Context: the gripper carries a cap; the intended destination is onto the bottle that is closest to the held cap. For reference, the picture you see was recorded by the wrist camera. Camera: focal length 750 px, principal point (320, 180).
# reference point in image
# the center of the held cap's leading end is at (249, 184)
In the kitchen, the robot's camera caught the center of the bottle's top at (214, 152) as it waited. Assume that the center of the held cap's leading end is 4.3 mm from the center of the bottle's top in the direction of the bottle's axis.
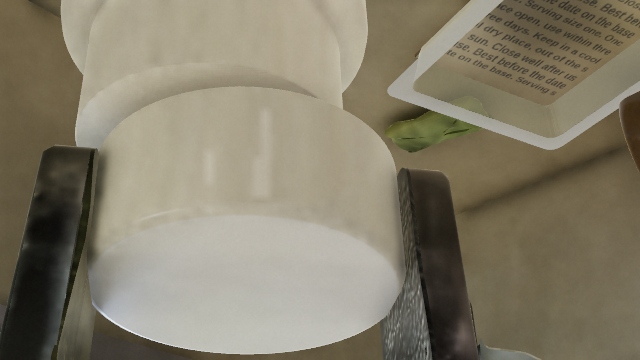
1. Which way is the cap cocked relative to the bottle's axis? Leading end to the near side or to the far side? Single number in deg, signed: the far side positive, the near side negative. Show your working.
If it were straight, the cap would be seen about 58° from end-on
It's seen about 57° from end-on
Its rear end leans 58 - 57 = 1° to the near side, so its leading end points to the far side
=> +1

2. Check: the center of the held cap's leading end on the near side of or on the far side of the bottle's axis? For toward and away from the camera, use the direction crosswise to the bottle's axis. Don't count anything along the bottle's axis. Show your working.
Leading end at (249, 184), bottle at (214, 152)
Gap along the axis ≈ 4.3 mm
Pushed straight on, it lands at (249, 161)
Its miss has a component of 7.4 px to the far side
Scale that way ≈ 3.57 px/mm
Offset = 7.4 / 3.57 = 2.1 mm
=> far side

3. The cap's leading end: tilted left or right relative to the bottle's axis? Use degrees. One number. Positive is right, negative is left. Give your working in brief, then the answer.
Leading end at (249, 184)
10 mm back along its center line: (247, 241)
If it were straight, that would be at (248, 242)
The difference has a component of 0.5 px left
At about 6.86 px/mm, that's 0.5 / 6.86 = 0.1 mm
Its rear end leans asin(0.1 / 10) = 1° that way, so its leading end points right
=> +1
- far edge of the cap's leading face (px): (244, 255)
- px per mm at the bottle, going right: 6.6
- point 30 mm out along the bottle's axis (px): (205, 340)
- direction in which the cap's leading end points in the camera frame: [-0.03, -0.83, 0.56]
